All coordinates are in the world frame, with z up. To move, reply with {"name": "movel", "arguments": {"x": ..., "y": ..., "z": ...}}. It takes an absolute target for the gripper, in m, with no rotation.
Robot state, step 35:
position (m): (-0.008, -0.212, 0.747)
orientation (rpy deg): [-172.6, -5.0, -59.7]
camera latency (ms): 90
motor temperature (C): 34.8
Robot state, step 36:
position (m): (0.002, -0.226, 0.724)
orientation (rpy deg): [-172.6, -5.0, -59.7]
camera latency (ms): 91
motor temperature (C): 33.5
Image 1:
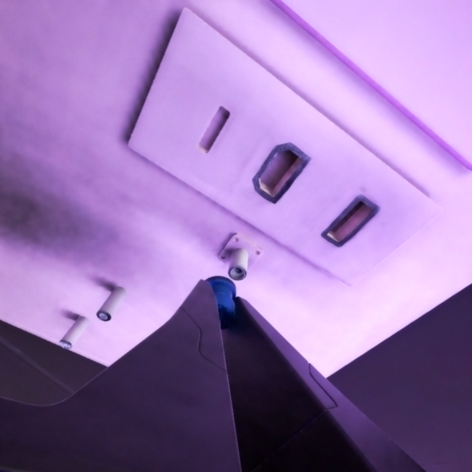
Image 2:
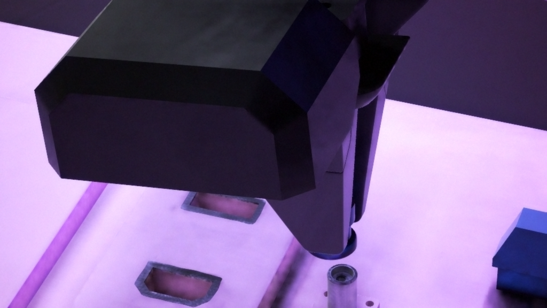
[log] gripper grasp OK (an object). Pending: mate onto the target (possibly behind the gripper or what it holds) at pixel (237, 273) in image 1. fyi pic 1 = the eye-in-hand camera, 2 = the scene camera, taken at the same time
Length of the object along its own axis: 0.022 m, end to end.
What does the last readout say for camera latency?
91 ms
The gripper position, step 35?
(-0.008, -0.212, 0.747)
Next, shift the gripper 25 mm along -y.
{"name": "movel", "arguments": {"x": 0.002, "y": -0.251, "z": 0.724}}
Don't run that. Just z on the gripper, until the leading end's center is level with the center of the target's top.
{"name": "movel", "arguments": {"x": 0.002, "y": -0.226, "z": 0.708}}
